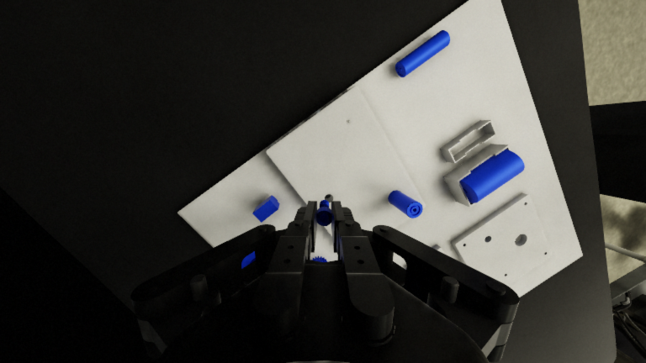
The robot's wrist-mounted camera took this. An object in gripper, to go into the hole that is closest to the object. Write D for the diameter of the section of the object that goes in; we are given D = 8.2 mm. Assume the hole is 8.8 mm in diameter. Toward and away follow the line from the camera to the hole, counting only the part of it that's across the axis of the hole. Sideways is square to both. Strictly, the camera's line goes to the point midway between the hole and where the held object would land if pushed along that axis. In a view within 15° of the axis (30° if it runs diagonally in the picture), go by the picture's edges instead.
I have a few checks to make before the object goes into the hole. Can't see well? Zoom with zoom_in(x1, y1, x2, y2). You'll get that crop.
zoom_in(270, 170, 370, 270)
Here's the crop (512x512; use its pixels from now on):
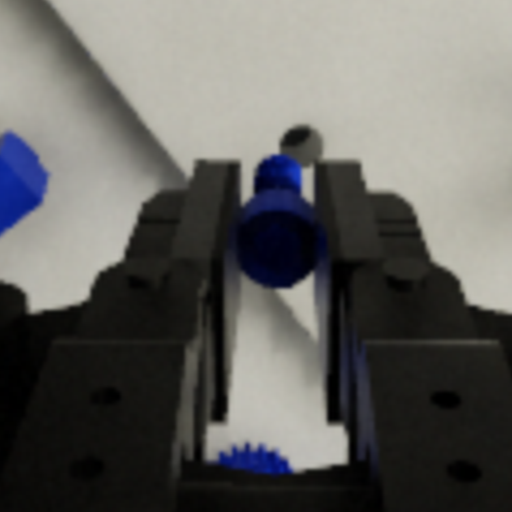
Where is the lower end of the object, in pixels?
[278, 176]
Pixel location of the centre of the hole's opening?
[301, 147]
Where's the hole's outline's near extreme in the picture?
[293, 127]
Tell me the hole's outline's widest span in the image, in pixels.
45
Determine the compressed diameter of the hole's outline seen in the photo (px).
41
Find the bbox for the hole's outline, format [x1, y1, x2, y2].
[279, 126, 323, 168]
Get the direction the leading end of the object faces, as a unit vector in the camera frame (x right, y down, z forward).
[0.01, -0.27, 0.96]
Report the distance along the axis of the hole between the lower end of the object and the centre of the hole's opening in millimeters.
29.4 mm
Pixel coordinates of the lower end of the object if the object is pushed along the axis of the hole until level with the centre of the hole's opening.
[258, 125]
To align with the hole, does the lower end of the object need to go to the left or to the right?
Right
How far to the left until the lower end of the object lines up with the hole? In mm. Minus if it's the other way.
-6.2
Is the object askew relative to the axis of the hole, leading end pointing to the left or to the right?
Right
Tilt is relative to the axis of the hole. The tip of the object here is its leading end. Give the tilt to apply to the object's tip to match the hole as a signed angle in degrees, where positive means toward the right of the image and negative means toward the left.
-8.0°
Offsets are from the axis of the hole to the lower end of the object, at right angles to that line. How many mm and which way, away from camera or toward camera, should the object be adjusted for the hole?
8.0 mm away from the camera.
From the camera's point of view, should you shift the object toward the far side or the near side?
The far side
